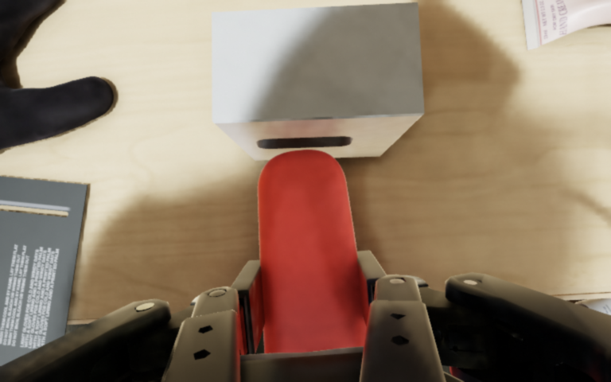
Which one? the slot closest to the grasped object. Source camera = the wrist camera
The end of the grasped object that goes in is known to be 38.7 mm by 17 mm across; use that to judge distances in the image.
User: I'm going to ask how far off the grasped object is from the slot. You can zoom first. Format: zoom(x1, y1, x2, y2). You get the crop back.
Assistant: zoom(100, 0, 420, 320)
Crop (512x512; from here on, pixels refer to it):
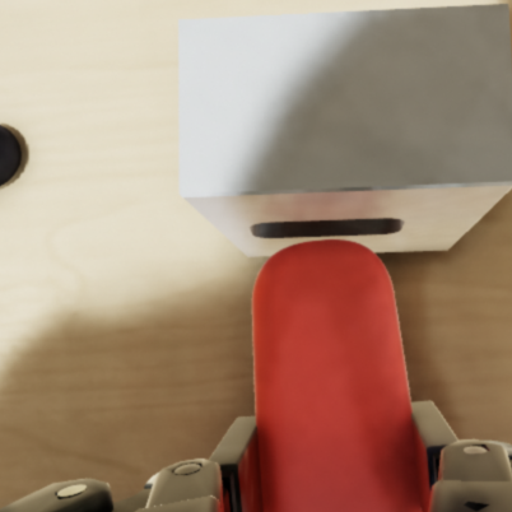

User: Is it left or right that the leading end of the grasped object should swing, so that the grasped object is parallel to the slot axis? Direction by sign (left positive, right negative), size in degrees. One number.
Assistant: -4

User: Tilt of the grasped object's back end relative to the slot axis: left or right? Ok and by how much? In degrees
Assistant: right, 4 degrees

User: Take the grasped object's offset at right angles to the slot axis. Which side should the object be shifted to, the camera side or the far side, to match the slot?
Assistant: The camera side, 2.4 mm.

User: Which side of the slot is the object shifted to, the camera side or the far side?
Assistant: The far side, 2.4 mm.

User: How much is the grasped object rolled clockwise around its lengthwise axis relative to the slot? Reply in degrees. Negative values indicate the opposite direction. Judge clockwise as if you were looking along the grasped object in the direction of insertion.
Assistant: -1

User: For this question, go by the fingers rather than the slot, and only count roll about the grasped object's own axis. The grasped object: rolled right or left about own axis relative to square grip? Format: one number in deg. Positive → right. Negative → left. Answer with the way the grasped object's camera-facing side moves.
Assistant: -1

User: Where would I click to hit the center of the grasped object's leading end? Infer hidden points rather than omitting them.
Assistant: x=317, y=244

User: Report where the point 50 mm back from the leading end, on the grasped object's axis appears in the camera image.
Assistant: x=336, y=436

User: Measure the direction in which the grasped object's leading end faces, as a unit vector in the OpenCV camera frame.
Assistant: [-0.10, -0.99, 0.08]

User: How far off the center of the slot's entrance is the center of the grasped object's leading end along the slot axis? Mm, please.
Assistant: 3.5 mm

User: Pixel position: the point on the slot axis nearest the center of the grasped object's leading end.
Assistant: x=326, y=242

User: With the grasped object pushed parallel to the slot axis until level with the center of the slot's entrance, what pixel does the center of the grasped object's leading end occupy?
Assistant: x=317, y=231

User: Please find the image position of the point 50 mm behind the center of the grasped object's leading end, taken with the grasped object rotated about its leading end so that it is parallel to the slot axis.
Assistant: x=322, y=436
